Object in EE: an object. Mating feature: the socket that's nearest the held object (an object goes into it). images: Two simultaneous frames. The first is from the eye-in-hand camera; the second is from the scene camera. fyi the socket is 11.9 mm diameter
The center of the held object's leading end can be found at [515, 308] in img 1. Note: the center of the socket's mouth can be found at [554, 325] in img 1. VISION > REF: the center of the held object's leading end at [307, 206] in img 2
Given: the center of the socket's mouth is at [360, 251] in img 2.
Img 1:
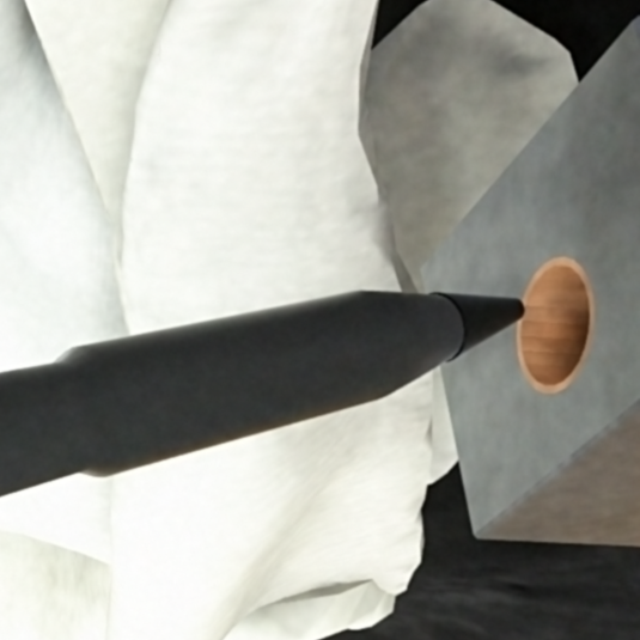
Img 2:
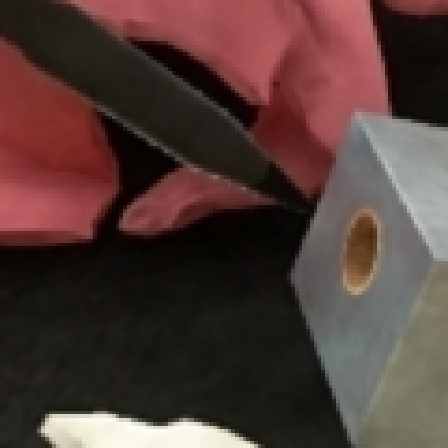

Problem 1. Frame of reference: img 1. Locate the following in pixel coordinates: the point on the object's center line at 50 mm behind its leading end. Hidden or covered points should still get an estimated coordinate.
[79, 415]

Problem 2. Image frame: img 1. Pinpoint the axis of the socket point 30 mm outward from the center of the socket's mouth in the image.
[268, 305]

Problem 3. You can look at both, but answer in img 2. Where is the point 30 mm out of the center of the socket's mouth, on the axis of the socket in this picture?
[176, 219]

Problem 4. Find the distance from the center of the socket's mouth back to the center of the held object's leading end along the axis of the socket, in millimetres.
8.2 mm

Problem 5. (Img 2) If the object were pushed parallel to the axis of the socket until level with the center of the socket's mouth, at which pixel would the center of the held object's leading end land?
[355, 215]

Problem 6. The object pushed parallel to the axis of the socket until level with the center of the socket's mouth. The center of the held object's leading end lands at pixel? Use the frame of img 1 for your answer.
[595, 314]

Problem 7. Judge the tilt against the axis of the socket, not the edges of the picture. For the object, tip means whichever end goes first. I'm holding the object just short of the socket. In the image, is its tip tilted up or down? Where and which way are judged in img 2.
Down

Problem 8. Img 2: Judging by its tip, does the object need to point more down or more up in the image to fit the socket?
up

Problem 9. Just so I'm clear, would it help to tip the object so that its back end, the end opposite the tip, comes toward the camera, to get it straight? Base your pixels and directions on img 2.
No

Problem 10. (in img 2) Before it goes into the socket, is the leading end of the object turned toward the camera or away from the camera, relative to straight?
away

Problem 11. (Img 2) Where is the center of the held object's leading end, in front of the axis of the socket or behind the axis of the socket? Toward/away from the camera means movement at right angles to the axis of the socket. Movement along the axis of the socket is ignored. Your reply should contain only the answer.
Behind

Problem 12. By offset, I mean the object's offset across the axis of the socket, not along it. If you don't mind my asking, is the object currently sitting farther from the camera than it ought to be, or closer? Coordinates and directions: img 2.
farther

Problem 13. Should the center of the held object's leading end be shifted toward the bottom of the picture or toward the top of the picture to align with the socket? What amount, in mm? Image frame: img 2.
Down, 5.4 mm

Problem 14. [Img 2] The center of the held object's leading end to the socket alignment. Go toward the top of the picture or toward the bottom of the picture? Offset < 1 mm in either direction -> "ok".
Down
